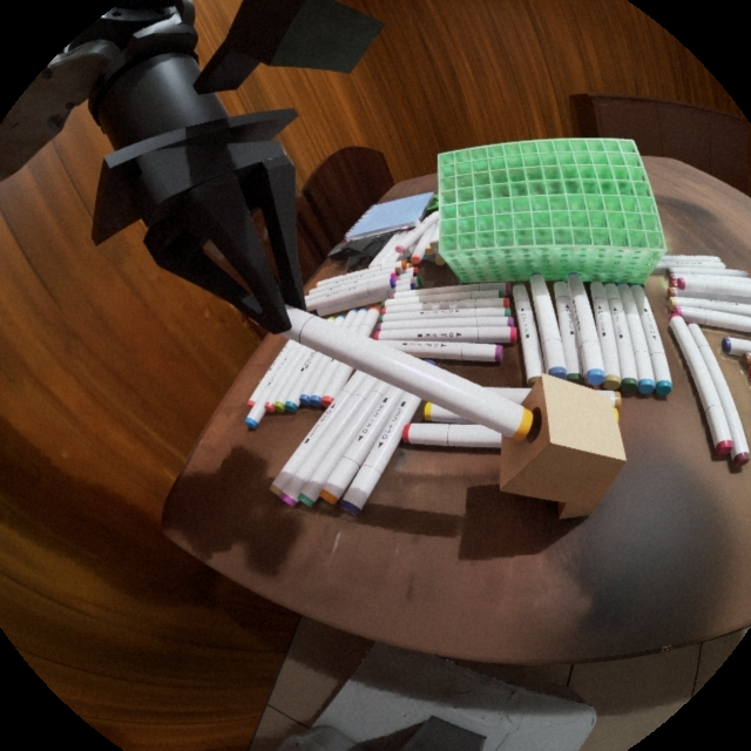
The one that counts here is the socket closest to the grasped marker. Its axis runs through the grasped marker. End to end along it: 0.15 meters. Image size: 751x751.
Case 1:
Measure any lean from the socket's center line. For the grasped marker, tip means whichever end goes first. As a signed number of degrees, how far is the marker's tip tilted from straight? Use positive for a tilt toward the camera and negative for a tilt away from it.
+7°
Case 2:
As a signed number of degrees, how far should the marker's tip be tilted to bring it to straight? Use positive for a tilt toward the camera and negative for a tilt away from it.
-7°
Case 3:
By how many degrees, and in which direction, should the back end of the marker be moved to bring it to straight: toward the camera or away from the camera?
7°, toward the camera
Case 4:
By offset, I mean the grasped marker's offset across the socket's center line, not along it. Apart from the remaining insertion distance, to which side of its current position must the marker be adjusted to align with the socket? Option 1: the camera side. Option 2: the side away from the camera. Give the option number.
1
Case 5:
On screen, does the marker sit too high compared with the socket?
No
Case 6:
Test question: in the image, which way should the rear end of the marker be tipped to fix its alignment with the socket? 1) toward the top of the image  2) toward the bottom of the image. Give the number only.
2
